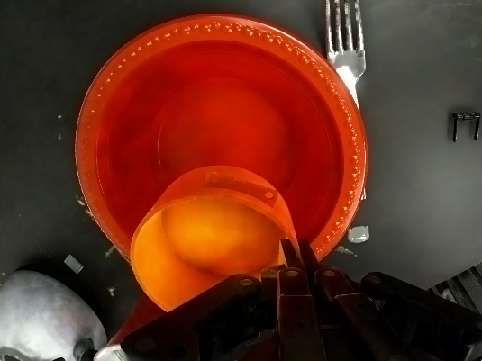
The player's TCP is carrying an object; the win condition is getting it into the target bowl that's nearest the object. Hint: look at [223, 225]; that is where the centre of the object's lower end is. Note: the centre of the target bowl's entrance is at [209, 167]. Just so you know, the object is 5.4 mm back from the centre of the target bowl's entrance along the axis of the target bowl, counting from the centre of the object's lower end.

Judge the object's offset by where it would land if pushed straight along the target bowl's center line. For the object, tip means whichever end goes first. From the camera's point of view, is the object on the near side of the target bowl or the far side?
The far side.
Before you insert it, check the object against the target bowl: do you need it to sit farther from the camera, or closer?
Closer
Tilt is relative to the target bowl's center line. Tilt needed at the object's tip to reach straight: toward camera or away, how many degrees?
Away, 4°
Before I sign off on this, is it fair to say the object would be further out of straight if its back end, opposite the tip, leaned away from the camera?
Yes
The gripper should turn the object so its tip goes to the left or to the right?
So the tip goes to the right.
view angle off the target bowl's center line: 21°
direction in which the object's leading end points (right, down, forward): [0.11, -0.57, 0.81]
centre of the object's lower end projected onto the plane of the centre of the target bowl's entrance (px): [224, 221]
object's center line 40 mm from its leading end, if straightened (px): [214, 265]
